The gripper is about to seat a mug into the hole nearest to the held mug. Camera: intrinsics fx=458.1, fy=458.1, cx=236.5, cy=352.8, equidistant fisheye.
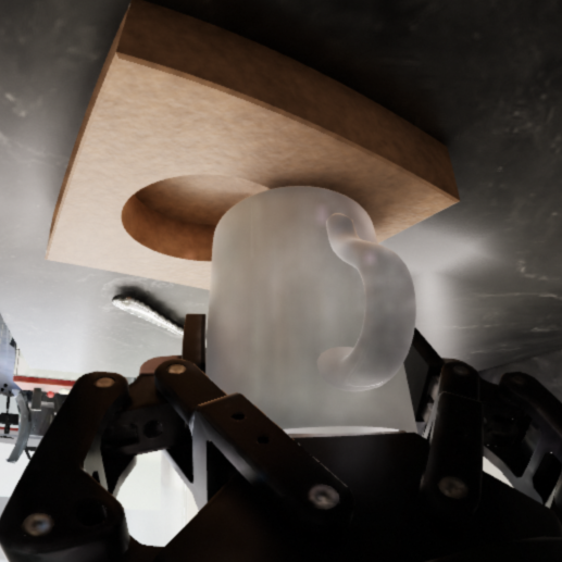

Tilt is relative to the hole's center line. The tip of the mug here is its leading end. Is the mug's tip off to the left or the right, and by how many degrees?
The left, 2°

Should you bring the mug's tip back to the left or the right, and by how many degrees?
The right, 2°

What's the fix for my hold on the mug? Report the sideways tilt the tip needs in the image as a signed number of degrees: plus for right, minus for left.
2°

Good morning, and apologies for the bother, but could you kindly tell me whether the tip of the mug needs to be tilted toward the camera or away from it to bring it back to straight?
Toward

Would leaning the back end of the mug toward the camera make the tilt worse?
Yes

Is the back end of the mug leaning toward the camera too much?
Yes

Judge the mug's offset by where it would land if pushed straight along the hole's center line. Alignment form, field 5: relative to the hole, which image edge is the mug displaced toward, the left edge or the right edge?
Right edge

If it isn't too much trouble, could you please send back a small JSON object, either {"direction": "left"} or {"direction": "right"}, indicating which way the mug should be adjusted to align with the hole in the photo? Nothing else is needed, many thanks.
{"direction": "left"}
